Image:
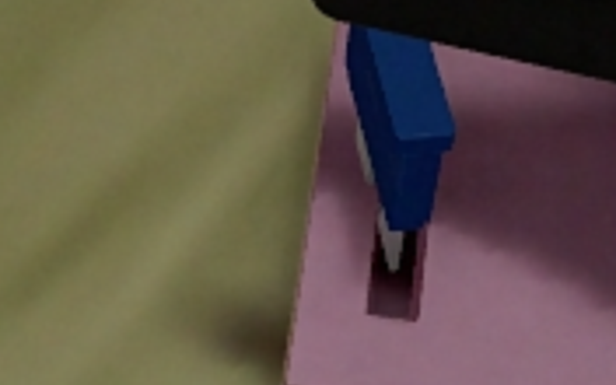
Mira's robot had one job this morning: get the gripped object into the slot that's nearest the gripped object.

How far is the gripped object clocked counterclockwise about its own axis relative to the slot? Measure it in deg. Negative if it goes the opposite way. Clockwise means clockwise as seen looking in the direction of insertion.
17
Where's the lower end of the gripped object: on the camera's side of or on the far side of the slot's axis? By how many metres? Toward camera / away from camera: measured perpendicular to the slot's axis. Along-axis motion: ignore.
0.002 m to the far side
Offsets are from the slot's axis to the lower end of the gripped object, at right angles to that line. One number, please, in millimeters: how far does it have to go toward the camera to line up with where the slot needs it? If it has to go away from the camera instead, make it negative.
+2 mm
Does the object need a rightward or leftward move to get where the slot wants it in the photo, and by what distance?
Rightward, 2 mm
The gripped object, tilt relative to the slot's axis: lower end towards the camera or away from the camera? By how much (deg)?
0 deg
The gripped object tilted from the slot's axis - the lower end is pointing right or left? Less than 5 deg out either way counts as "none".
none
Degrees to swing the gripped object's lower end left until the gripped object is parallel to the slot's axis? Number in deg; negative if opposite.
1
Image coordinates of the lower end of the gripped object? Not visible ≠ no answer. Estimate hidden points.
[376, 204]
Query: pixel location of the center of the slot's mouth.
[402, 226]
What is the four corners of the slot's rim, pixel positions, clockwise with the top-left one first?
[386, 136], [437, 143], [418, 322], [365, 314]
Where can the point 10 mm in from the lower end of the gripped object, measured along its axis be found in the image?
[389, 118]
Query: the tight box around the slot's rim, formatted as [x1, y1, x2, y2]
[365, 136, 437, 322]
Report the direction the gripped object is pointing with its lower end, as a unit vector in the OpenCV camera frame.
[0.02, 0.61, 0.79]
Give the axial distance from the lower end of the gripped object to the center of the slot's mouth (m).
0.000
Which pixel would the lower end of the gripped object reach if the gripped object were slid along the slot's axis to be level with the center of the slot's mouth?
[375, 205]
